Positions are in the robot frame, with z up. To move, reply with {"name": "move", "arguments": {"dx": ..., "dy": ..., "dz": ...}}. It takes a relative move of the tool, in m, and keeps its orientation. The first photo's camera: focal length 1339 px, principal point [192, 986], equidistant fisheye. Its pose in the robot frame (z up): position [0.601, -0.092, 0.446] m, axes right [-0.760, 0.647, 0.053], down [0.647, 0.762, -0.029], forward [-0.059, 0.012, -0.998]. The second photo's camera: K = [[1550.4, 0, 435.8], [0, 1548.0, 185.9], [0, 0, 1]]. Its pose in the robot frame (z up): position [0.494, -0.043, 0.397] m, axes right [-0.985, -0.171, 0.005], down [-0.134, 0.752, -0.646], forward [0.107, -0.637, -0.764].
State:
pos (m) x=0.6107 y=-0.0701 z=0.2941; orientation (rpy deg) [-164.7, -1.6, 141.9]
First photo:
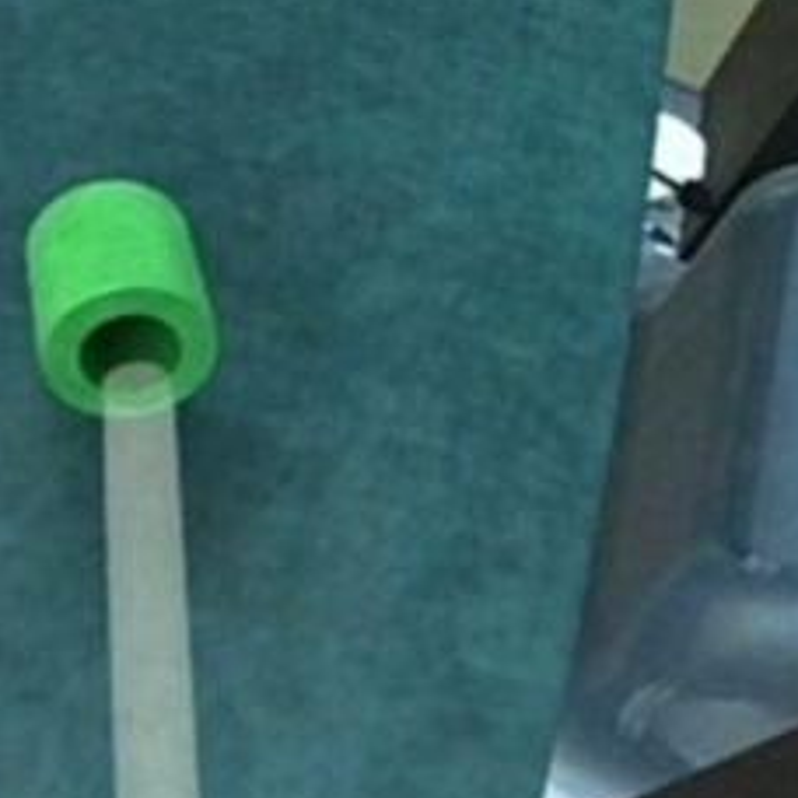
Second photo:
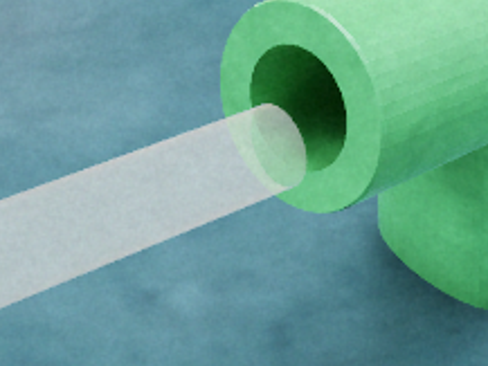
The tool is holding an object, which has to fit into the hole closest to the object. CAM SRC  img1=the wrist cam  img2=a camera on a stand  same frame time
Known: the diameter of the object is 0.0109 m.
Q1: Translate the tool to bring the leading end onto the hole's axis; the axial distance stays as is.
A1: {"name": "move", "arguments": {"dx": -0.0003, "dy": -0.0017, "dz": 0.0040}}
